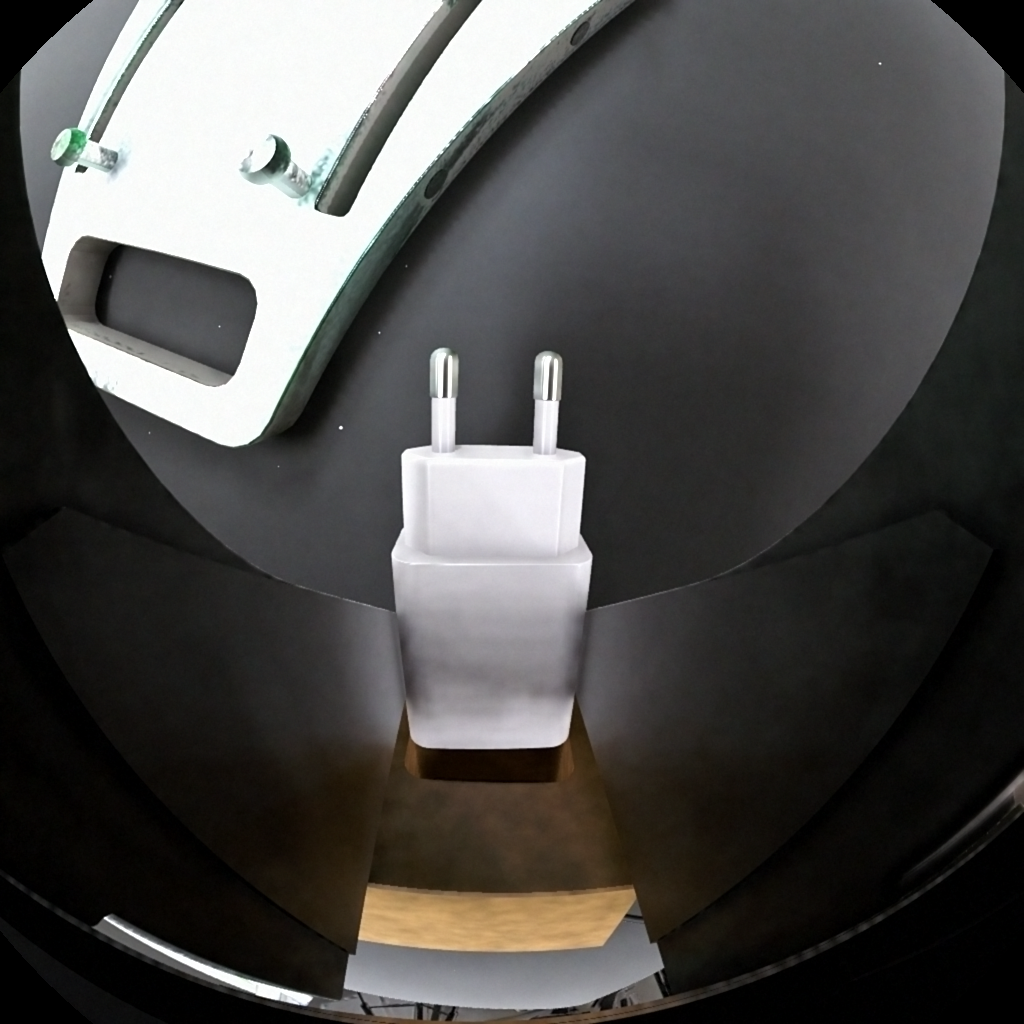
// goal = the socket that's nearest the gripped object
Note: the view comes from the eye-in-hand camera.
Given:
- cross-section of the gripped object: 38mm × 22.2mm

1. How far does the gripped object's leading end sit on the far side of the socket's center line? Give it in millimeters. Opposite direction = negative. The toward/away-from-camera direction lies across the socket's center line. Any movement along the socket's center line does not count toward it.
6
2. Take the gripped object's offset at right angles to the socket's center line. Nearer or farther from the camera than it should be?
farther
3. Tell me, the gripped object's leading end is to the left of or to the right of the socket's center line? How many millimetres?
0 mm
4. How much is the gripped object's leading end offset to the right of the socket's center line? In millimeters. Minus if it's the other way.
0
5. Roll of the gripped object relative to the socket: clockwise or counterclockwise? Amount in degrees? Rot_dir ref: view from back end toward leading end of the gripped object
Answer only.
2 degrees counterclockwise
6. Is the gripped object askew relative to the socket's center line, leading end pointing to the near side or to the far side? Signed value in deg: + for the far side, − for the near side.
-1
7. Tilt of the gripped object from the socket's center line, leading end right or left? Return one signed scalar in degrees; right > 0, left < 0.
1
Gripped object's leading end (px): [489, 717]
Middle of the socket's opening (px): [489, 744]
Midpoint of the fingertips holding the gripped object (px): [484, 633]
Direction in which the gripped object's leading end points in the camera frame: [-0.04, 0.95, 0.31]
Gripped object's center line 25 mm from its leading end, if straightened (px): [491, 636]
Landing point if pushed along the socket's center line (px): [488, 726]
